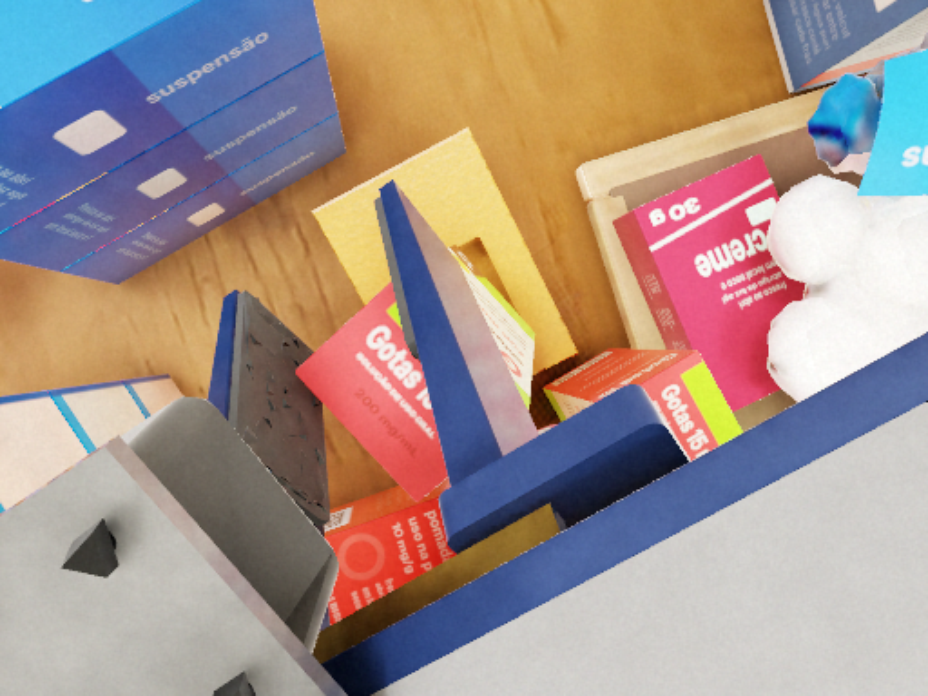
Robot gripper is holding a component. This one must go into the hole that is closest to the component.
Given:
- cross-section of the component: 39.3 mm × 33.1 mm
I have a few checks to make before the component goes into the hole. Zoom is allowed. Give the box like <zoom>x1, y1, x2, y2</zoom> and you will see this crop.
<zoom>240, 170, 560, 490</zoom>
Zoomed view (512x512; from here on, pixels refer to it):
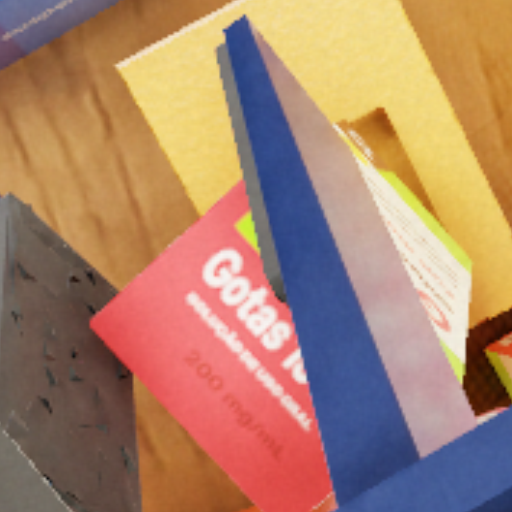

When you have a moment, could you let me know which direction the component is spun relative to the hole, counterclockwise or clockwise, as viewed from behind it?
Counterclockwise

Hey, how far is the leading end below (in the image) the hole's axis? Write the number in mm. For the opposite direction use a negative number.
1

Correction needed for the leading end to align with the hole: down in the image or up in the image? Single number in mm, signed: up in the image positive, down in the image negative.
1

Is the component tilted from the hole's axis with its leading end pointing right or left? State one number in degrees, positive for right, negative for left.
6

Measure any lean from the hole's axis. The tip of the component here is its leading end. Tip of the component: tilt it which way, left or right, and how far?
6° to the left

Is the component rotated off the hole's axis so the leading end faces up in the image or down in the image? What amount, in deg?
Down, 5°

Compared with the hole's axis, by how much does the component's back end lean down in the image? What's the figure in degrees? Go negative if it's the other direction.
-5
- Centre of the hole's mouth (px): (353, 229)
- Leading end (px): (349, 243)
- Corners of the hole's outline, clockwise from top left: (235, 181), (382, 105), (468, 275), (325, 345)
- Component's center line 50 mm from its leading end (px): (313, 294)

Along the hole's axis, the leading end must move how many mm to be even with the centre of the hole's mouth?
Unclear when looking along the axis: about 0 to 20 mm. A look from the side would help.
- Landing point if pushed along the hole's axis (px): (349, 235)
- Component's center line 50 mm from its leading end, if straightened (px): (345, 320)
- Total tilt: 8°
